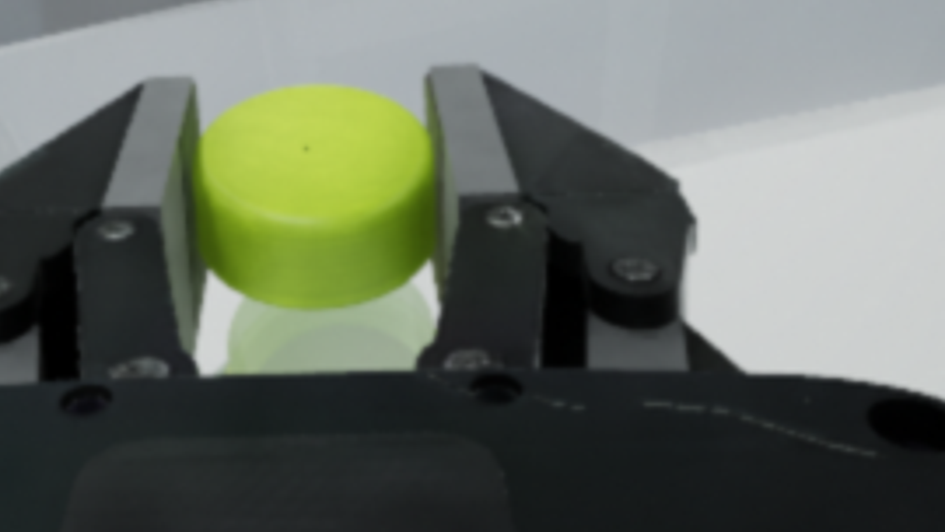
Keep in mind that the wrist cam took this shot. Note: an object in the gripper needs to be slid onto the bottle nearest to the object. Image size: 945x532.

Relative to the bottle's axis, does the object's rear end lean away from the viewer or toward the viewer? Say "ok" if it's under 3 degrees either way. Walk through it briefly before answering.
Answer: Leading end at (317, 226)
10 mm back along its center line: (313, 161)
If it were straight, that would be at (309, 177)
The difference has a component of 17.0 px away from the viewer
At about 6.59 px/mm, that's 17.0 / 6.59 = 2.6 mm
Its rear end leans asin(2.6 / 10) = 15° that way, so its leading end points toward the viewer
Answer: Away
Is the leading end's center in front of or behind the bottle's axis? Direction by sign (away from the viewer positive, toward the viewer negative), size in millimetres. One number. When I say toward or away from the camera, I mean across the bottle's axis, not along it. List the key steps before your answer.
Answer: Leading end at (317, 226), bottle at (331, 339)
Gap along the axis ≈ 7.6 mm
Pushed straight on, it lands at (322, 261)
Its miss has a component of 77.7 px away from the viewer
Scale that way ≈ 6.9 px/mm
Offset = 77.7 / 6.9 = 11.3 mm
Answer: 11.3
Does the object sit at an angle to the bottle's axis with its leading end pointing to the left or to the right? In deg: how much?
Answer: Left, 5 degrees
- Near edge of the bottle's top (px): (347, 437)
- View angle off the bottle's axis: 31 degrees
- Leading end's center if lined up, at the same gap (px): (325, 304)
